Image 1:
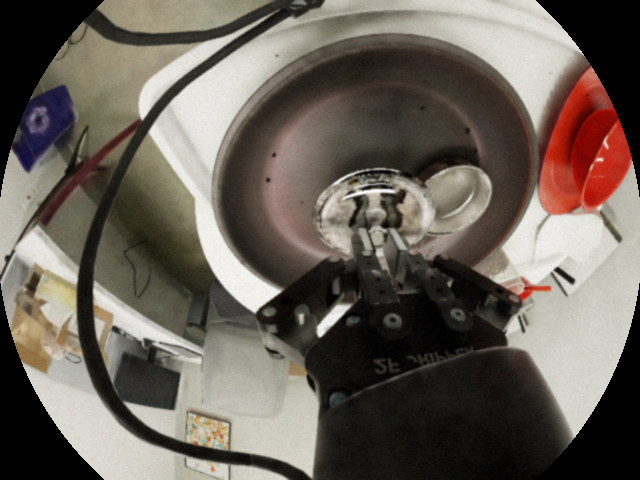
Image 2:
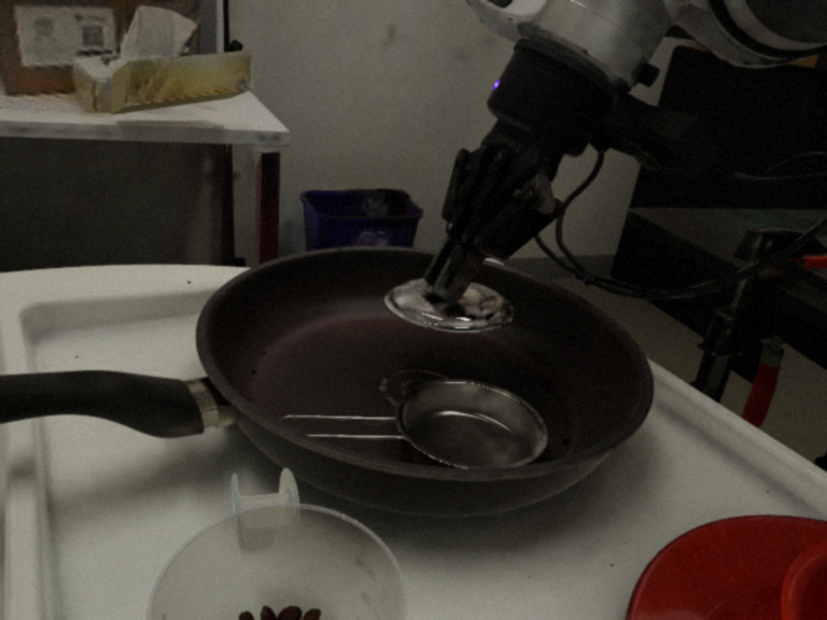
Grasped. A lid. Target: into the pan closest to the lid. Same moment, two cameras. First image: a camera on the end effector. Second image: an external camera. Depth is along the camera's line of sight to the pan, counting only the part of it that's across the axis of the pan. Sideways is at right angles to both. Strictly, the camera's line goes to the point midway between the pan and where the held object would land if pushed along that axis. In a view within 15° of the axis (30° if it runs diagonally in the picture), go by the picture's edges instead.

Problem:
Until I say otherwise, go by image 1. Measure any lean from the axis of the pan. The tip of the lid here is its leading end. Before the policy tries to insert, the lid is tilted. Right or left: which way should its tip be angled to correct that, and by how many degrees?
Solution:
Left, 4 degrees

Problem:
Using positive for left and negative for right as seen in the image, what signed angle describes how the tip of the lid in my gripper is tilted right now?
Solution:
-4°

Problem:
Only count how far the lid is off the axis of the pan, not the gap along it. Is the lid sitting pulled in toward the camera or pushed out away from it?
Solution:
Pulled in toward the camera, 30.0 mm.

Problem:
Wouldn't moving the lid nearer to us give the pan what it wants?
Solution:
No

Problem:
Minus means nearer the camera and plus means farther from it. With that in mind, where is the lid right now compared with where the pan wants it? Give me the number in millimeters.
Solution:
-30.0 mm

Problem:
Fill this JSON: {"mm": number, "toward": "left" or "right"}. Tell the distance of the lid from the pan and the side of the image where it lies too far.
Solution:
{"mm": 12.7, "toward": "left"}

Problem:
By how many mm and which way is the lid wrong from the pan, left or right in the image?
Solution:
12.7 mm left

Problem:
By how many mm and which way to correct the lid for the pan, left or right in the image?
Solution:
12.7 mm right
